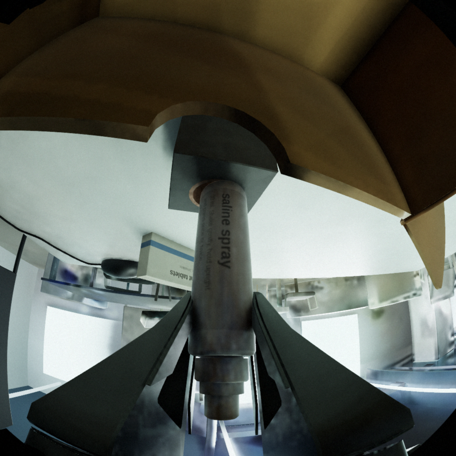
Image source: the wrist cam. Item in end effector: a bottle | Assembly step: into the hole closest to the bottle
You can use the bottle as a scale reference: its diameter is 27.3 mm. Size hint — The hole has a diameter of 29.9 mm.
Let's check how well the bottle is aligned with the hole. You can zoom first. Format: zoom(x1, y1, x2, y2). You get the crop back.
zoom(100, 120, 360, 380)
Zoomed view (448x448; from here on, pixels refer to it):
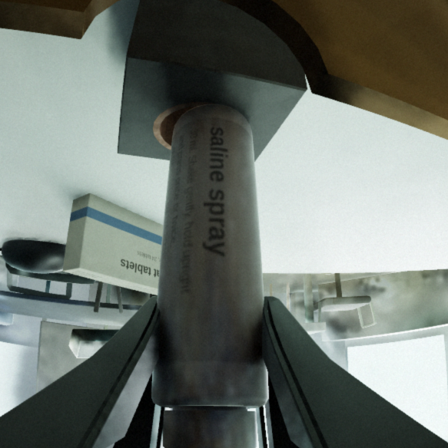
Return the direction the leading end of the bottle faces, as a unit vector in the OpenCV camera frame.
[0.00, -0.80, 0.60]
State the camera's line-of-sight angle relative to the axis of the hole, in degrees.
55 degrees
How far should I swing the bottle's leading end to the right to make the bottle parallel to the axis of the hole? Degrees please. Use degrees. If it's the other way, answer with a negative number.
0
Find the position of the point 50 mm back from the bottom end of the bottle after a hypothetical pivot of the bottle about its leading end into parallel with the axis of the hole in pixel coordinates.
(210, 272)
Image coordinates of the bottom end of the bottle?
(212, 130)
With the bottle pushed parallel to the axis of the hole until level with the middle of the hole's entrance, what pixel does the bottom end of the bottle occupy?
(212, 125)
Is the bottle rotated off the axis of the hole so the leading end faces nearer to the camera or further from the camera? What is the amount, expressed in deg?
further, 11 degrees
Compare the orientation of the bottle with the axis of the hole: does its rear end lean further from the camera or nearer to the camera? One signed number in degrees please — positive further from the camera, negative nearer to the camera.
-11
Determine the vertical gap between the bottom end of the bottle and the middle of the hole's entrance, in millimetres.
2.2 mm
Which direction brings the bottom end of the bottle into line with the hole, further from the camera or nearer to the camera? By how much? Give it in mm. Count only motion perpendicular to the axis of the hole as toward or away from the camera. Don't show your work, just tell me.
further, 4.4 mm
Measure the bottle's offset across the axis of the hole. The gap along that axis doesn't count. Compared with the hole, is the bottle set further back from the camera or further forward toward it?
Further forward
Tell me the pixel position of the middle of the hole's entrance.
(200, 132)
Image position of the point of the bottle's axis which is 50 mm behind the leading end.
(210, 261)
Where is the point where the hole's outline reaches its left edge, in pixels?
(159, 131)
